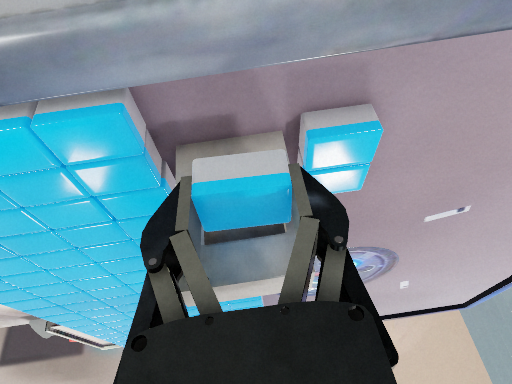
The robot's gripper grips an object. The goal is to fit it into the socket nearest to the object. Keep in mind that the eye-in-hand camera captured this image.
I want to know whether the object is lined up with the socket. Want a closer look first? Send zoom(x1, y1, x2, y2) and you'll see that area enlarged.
zoom(140, 100, 340, 300)
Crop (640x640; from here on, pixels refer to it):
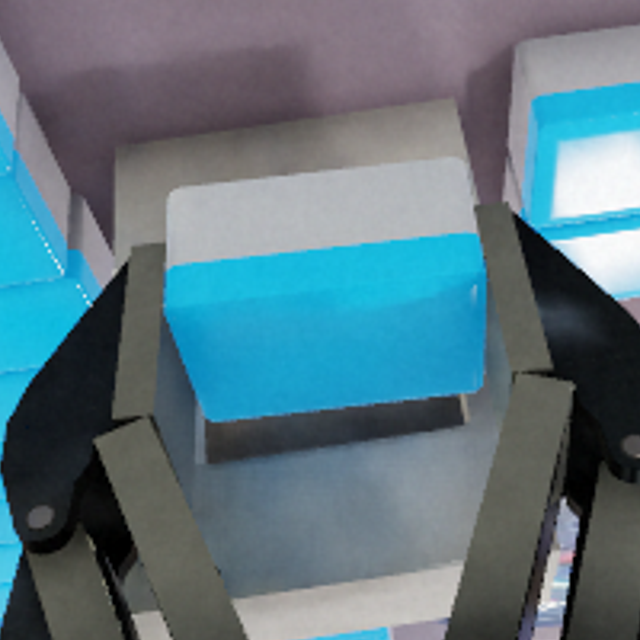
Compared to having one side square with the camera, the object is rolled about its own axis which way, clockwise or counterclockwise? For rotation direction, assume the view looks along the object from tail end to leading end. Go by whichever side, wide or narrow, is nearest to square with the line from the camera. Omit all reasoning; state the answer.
clockwise
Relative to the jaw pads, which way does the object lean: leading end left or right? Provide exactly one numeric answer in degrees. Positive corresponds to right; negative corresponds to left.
-0.1
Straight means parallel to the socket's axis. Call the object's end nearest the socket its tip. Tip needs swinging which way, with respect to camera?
Away from the camera.
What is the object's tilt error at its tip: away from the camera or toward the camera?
The tip is off by 3.4° toward the camera.
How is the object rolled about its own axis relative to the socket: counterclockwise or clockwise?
clockwise
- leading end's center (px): (339, 350)
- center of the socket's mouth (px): (325, 380)
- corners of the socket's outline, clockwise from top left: (189, 337), (446, 300), (471, 425), (193, 467)
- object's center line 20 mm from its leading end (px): (329, 287)
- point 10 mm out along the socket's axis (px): (319, 355)
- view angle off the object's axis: 34.0°
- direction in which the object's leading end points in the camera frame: [0.07, 0.60, 0.80]
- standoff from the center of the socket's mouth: 8 mm
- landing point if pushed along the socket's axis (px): (344, 371)
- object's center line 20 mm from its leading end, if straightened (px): (328, 292)
